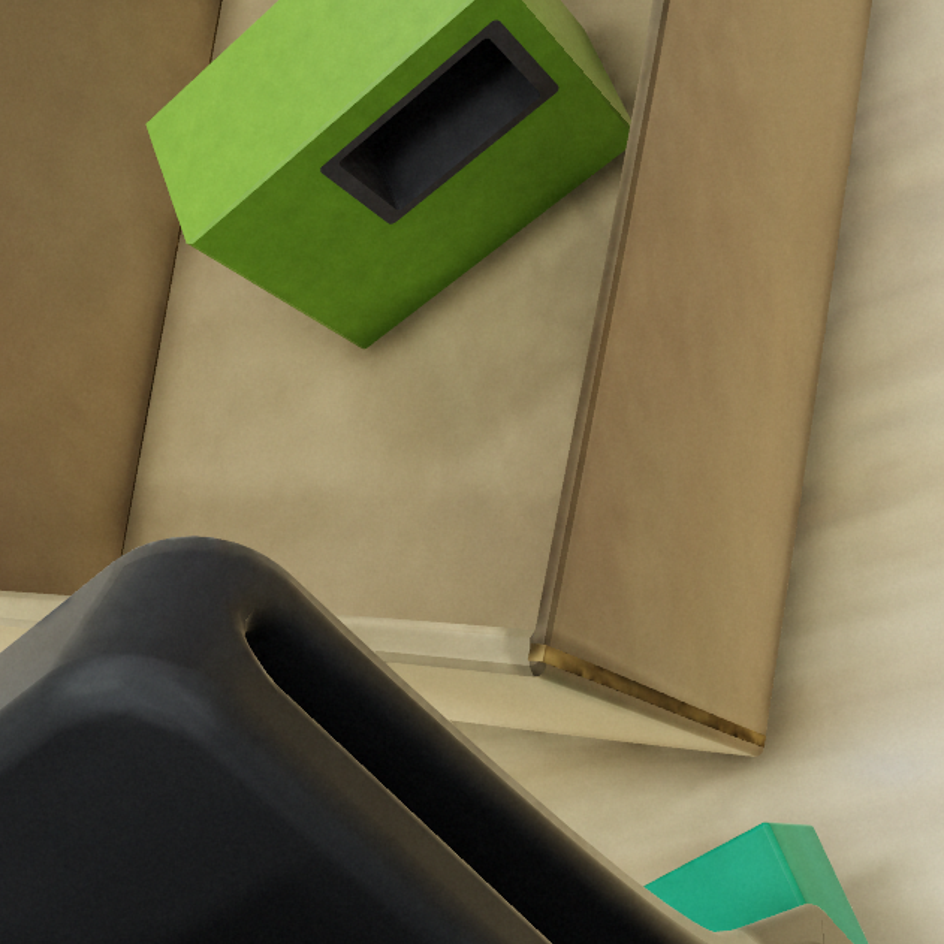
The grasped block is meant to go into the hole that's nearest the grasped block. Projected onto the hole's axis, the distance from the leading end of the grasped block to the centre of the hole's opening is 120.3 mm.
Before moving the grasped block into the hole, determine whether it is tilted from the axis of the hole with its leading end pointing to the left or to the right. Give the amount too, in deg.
0.5° left
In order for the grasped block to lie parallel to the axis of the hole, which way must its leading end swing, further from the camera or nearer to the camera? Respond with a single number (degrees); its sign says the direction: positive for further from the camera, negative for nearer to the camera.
0.6
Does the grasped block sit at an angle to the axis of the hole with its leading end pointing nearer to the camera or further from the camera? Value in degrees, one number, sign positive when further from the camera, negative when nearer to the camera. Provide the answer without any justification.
-0.6
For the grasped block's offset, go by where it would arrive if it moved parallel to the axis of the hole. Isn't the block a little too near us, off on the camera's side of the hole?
No
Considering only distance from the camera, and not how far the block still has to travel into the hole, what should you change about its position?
Move it closer to the camera
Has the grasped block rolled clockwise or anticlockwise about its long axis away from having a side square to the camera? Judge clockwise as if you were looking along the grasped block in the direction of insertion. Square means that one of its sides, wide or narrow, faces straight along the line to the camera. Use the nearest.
anticlockwise
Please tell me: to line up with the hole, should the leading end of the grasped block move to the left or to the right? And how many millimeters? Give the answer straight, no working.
8.4 mm right
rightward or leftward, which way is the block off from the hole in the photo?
leftward
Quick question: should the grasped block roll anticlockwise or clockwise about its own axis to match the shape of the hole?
clockwise
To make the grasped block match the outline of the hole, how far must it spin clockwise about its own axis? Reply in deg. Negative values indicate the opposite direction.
3.7
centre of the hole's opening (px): [440, 129]
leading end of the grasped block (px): [695, 870]
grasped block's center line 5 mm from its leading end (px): [711, 907]
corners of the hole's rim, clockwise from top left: [336, 163], [487, 36], [542, 95], [398, 211]
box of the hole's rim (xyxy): [336, 36, 542, 211]
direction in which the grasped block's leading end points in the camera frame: [-0.36, -0.87, 0.33]
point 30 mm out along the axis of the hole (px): [506, 278]
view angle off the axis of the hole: 47.0°
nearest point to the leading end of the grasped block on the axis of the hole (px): [756, 840]
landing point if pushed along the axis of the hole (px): [396, 165]
